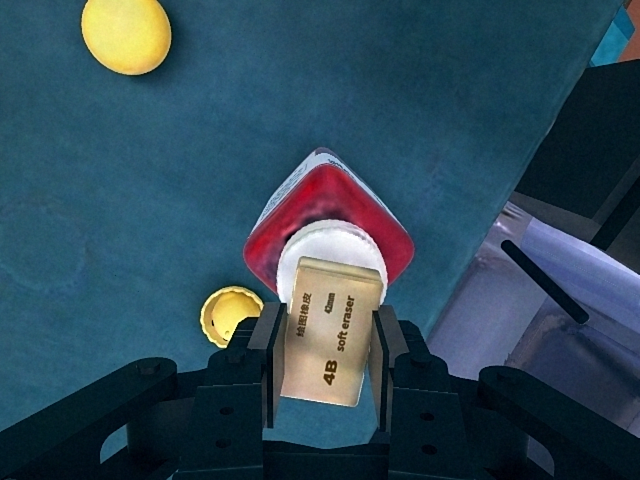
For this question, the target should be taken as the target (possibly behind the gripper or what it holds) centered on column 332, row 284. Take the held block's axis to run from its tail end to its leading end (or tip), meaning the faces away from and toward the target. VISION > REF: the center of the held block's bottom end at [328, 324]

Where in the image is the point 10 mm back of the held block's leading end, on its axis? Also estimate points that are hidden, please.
[328, 337]
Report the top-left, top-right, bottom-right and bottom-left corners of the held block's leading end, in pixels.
[299, 255], [381, 269], [355, 388], [278, 375]
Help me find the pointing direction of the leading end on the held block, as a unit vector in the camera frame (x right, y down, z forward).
[0.02, -0.24, 0.97]
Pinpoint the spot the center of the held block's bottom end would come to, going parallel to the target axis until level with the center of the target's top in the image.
[327, 309]
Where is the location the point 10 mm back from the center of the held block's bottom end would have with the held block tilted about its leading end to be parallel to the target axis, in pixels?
[329, 337]
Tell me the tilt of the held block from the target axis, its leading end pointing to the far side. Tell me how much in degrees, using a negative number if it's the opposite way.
0
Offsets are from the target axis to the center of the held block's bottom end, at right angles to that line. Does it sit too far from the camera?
Yes.
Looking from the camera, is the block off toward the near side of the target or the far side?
Far side
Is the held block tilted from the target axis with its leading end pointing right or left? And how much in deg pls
2 deg right
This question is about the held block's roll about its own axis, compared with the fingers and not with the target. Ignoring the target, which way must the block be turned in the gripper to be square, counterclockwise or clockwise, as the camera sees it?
It must be turned counterclockwise in the gripper.
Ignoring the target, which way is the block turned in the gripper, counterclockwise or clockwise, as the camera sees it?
It's turned clockwise in the gripper.
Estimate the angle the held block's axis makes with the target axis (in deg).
2
